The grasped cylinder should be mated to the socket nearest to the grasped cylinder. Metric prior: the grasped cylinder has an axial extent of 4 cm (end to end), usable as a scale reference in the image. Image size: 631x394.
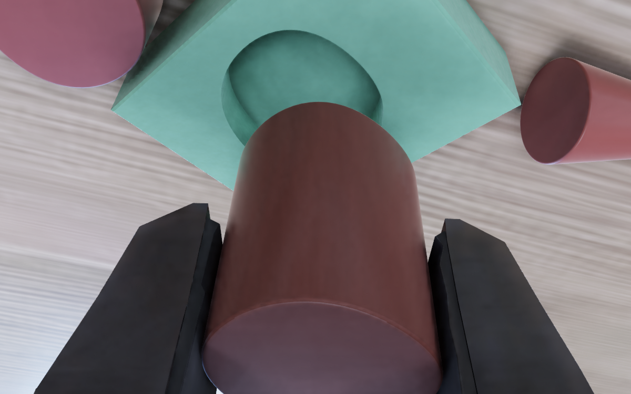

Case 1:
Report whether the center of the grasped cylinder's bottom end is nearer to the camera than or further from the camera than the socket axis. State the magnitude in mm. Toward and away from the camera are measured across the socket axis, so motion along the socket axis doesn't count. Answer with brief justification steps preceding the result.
Leading end at (325, 183), socket at (300, 112)
Gap along the axis ≈ 20.6 mm
Pushed straight in, it lands at (329, 113)
Its miss has a component of 1.9 px nearer to the camera
Scale that way ≈ 3.43 px/mm
Offset = 1.9 / 3.43 = 0.6 mm
Answer: Nearer, 0.6 mm

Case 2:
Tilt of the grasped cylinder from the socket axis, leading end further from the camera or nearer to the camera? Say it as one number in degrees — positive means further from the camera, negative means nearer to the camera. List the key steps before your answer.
If it were straight, the grasped cylinder would be seen about 49° from end-on
It's seen about 45° from end-on
Its rear end leans 49 - 45 = 4° nearer to the camera, so its leading end points further from the camera
Answer: 4
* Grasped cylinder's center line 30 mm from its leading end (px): (317, 319)
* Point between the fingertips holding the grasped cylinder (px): (325, 255)
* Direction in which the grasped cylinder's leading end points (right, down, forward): [0.04, -0.71, 0.70]
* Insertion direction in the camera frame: [0.03, -0.75, 0.66]
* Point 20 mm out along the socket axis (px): (293, 180)
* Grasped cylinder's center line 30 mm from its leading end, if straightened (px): (317, 324)
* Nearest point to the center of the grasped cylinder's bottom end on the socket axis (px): (292, 182)
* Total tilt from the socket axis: 3°
